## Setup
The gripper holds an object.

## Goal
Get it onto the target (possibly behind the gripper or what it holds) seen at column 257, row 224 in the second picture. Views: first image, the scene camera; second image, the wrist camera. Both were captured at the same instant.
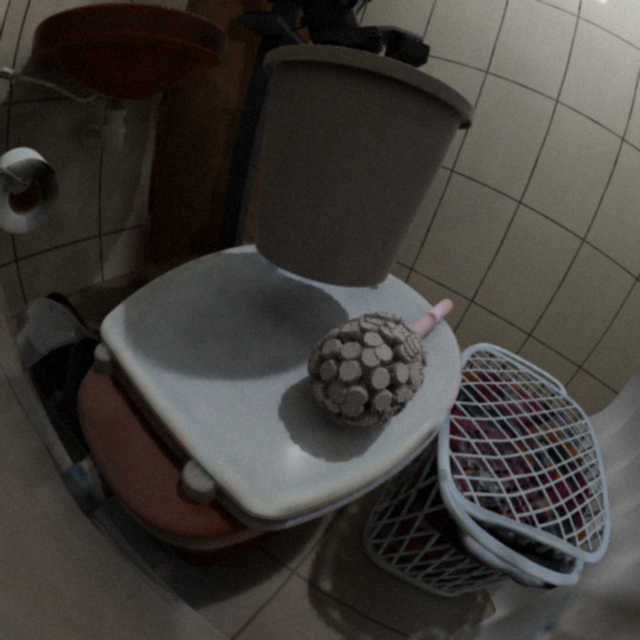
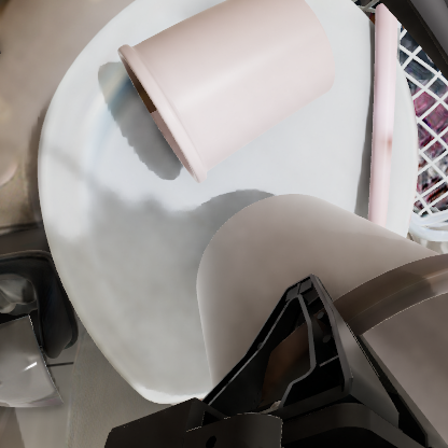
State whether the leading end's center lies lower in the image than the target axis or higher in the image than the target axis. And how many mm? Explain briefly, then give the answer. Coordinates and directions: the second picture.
Leading end at (283, 277), target at (257, 224)
Gap along the axis ≈ 66.6 mm
Pushed straight on, it lands at (257, 245)
Its miss has a component of 20.6 px down in the image
Scale that way ≈ 1.02 px/mm
Offset = 20.6 / 1.02 = 20.2 mm
Final answer: Lower, 20.2 mm
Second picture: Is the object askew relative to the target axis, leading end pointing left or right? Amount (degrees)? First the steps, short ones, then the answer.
Leading end at (283, 277)
50 mm back along its center line: (309, 311)
If it were straight, that would be at (310, 310)
The difference has a component of 0.9 px left
At about 1.39 px/mm, that's 0.9 / 1.39 = 0.6 mm
Its tail end leans asin(0.6 / 50) = 1° that way, so its leading end points right
Final answer: Right, 1°
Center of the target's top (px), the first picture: (316, 302)
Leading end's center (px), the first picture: (322, 253)
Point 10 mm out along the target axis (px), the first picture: (318, 295)
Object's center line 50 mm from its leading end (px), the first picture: (335, 205)
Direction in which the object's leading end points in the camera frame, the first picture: [-0.24, 0.81, 0.53]
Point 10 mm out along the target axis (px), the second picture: (260, 228)
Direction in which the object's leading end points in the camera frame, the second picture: [-0.37, -0.35, 0.86]
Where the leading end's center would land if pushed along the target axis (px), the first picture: (306, 308)
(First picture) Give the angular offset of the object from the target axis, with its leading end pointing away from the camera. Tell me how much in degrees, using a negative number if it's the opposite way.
0
